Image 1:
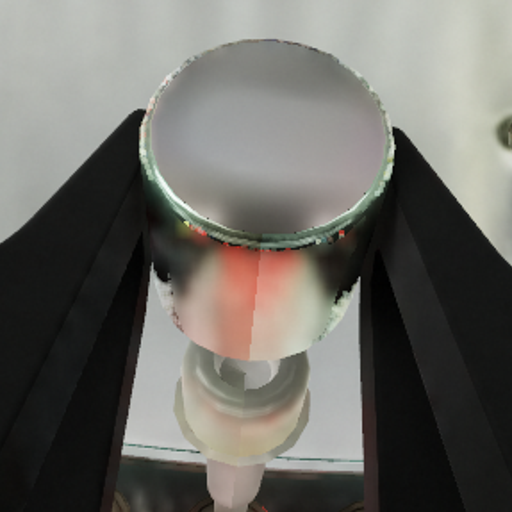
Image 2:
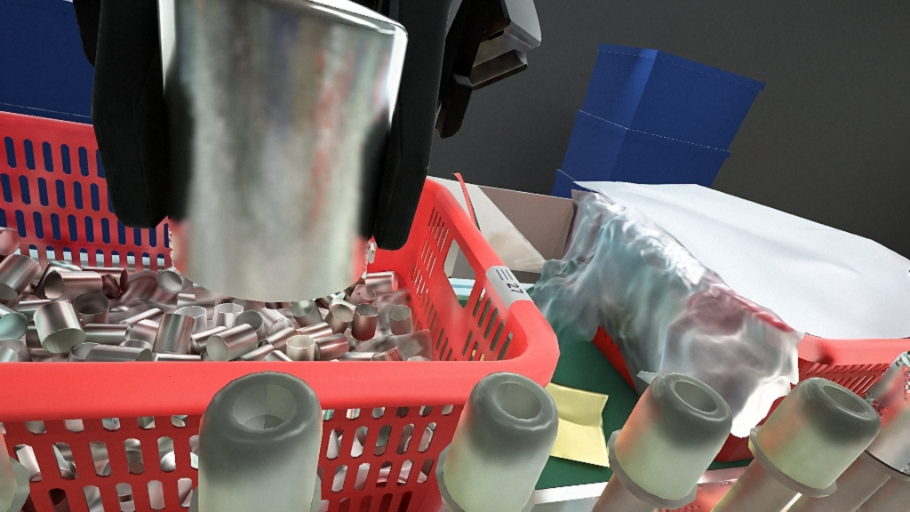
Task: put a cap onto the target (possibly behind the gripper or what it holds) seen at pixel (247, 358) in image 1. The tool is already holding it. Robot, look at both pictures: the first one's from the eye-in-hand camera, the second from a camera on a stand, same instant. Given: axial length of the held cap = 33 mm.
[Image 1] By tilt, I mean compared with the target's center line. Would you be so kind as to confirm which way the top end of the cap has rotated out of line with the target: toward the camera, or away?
Away

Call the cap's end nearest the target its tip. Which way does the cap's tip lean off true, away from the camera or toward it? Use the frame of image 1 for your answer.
Toward

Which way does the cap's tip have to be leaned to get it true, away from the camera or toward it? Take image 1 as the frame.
Away

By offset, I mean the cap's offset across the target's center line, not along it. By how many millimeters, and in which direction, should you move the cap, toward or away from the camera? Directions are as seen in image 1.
2.2 mm toward the camera
